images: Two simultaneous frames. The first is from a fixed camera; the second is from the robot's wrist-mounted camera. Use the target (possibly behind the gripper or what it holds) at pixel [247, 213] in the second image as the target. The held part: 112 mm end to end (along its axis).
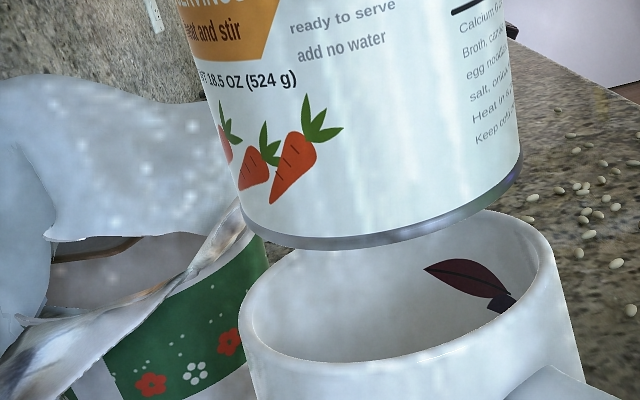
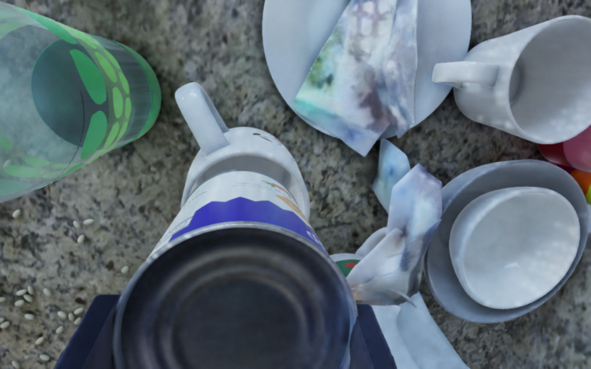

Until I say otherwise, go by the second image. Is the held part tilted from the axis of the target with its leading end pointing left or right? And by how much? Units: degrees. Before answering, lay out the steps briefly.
Leading end at (242, 229)
50 mm back along its center line: (241, 261)
If it were straight, that would be at (243, 271)
The difference has a component of 1.2 px left
At about 2.13 px/mm, that's 1.2 / 2.13 = 0.6 mm
Its tail end leans asin(0.6 / 50) = 1° that way, so its leading end points right
Answer: Right, 1°
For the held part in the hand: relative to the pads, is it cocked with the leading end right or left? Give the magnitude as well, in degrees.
0°
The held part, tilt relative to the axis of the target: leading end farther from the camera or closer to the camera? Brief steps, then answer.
If it were straight, the held part would be seen about 23° from end-on
It's seen about 18° from end-on
Its tail end leans 23 - 18 = 5° closer to the camera, so its leading end points farther from the camera
Answer: Farther
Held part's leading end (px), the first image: (377, 175)
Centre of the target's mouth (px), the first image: (387, 272)
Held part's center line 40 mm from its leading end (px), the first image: (345, 28)
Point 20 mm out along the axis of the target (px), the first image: (371, 208)
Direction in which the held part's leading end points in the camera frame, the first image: [0.23, 0.88, 0.42]
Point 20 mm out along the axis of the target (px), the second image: (248, 224)
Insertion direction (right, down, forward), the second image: [-0.16, -0.28, 0.95]
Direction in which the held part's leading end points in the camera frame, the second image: [-0.14, -0.18, 0.97]
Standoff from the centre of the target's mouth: 28.3 mm
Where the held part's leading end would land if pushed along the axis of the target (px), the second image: (241, 213)
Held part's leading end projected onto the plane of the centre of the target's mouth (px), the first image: (401, 268)
